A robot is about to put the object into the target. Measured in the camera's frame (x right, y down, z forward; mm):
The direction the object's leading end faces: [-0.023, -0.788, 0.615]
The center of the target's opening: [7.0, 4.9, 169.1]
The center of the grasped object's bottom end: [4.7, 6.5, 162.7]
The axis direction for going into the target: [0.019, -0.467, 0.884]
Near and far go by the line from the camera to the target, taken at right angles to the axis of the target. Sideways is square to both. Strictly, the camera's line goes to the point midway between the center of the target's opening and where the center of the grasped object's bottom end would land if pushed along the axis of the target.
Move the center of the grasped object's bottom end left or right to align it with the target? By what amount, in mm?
right, 2 mm
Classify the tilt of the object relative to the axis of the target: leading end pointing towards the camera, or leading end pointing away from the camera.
towards
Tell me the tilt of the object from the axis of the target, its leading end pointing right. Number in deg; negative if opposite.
-1
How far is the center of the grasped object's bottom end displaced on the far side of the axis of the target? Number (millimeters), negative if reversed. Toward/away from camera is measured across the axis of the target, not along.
-2
